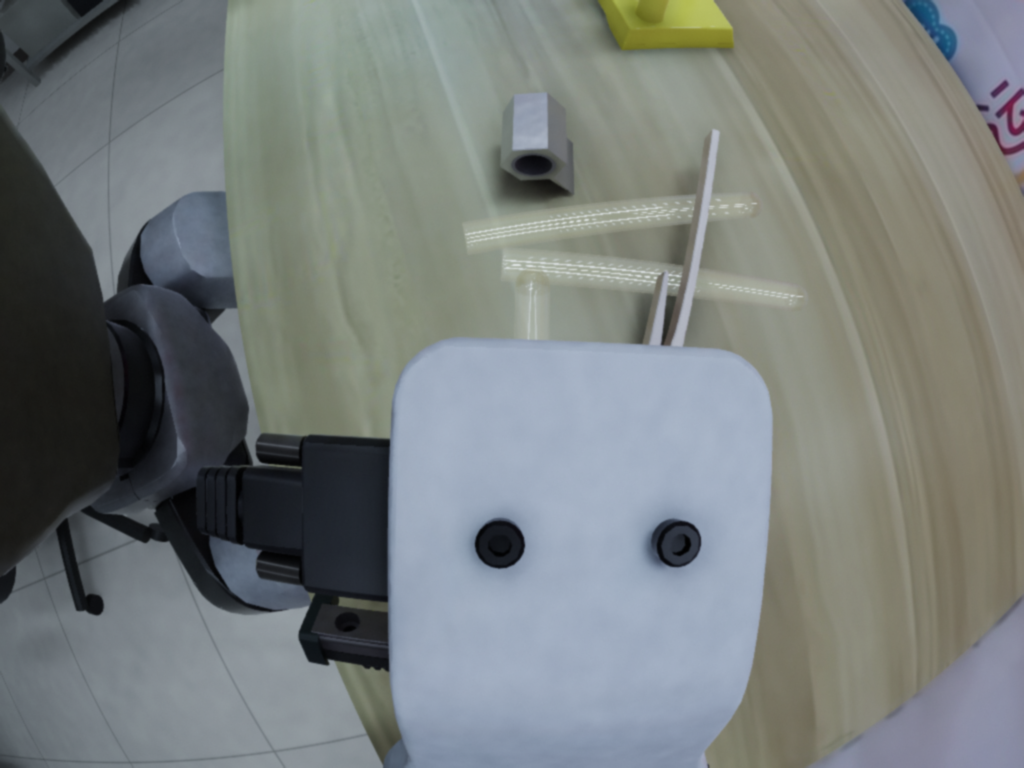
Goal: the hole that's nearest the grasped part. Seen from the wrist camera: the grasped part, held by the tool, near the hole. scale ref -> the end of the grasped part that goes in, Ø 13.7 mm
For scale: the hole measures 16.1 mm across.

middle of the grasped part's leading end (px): [532, 269]
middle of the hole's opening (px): [533, 165]
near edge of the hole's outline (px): [533, 155]
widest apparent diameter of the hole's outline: 37 px
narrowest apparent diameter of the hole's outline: 20 px
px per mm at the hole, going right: 2.3
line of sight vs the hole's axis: 57.2°
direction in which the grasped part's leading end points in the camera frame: [0.02, -0.97, 0.22]
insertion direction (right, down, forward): [0.03, -0.99, 0.12]
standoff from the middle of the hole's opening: 4.83 cm
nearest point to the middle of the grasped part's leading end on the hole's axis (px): [532, 267]
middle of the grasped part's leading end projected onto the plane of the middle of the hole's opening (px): [534, 168]

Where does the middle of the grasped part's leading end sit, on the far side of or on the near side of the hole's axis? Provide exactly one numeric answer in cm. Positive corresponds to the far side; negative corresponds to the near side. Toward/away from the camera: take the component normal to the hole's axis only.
+0.22

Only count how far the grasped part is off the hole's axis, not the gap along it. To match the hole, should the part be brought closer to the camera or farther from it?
Closer

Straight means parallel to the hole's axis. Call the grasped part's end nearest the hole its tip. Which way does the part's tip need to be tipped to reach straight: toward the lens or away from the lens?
Toward the lens, by 5.8°.

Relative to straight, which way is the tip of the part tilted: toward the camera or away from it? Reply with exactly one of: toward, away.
away

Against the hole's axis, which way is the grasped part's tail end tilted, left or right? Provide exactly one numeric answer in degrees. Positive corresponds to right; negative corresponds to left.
+0.5
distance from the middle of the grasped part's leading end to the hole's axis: 0.22 cm
